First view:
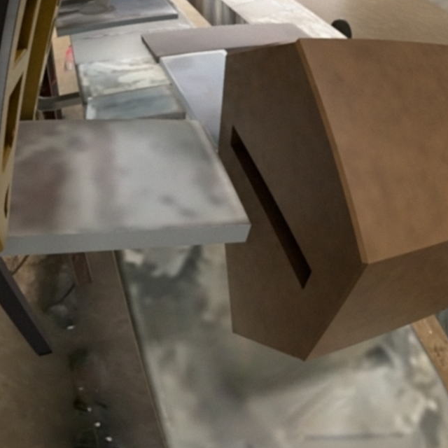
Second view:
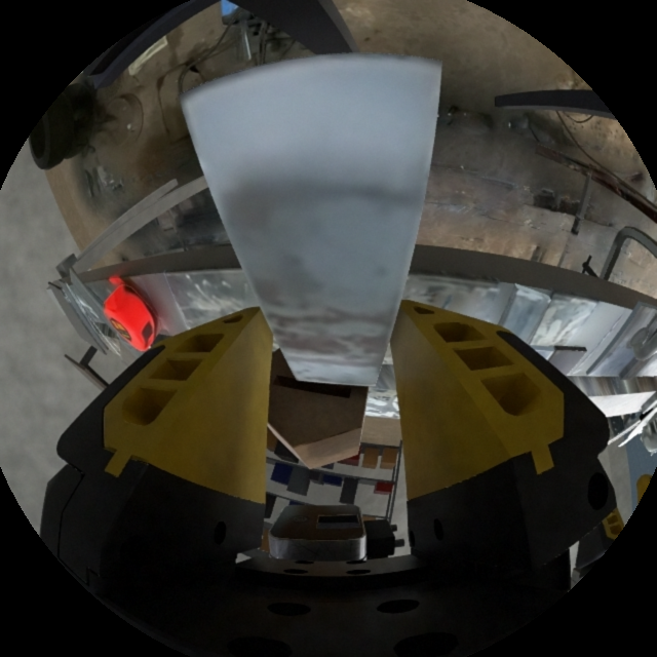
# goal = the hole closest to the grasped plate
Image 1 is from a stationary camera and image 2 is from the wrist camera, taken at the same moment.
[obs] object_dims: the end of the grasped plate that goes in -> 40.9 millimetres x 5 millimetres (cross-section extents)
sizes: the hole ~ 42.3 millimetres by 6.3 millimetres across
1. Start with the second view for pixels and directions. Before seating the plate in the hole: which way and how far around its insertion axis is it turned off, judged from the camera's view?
counterclockwise 6°
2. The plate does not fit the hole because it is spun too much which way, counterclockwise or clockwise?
counterclockwise
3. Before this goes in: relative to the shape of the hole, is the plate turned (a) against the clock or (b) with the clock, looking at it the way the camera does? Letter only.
a
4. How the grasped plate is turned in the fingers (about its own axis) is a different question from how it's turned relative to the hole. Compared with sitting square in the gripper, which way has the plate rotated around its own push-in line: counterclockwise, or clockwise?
It has rotated clockwise, by 7 degrees.
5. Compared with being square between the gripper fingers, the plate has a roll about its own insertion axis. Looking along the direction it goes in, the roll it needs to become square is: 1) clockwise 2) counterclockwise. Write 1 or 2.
2
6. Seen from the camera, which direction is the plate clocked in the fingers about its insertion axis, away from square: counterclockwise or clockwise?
clockwise
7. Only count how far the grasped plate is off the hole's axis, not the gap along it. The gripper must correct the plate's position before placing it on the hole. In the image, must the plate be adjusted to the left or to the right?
To the left
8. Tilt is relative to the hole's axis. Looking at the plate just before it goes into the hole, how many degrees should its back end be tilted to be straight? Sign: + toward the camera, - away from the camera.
-10°
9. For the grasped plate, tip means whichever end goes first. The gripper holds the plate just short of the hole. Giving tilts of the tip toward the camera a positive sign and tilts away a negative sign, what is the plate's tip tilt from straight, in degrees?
-10°
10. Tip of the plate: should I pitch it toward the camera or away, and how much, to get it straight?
Toward, 10°
